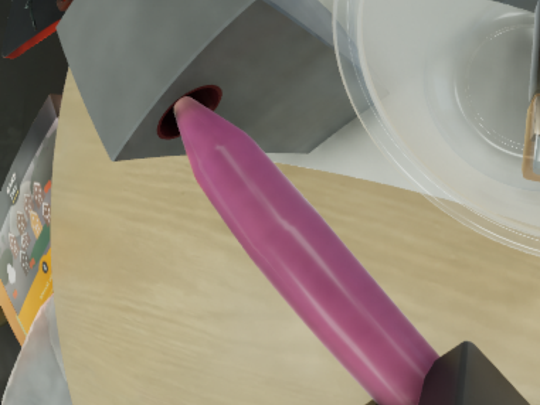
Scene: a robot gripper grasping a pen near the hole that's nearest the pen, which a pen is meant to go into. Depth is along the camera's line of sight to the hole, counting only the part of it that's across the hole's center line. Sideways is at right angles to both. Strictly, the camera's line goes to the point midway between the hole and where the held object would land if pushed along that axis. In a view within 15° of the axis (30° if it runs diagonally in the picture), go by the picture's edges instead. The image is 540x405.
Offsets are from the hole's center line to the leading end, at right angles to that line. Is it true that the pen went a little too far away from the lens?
No
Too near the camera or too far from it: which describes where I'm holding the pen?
Too near the camera.
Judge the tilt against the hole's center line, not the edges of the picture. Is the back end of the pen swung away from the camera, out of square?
No
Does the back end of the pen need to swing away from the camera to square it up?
Yes
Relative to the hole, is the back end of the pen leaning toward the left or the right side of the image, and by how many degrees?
Toward the right side, 4 degrees
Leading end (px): (180, 102)
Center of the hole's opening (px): (189, 112)
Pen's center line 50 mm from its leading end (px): (388, 359)
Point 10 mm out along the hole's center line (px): (214, 154)
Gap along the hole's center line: 3 mm
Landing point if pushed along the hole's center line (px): (173, 90)
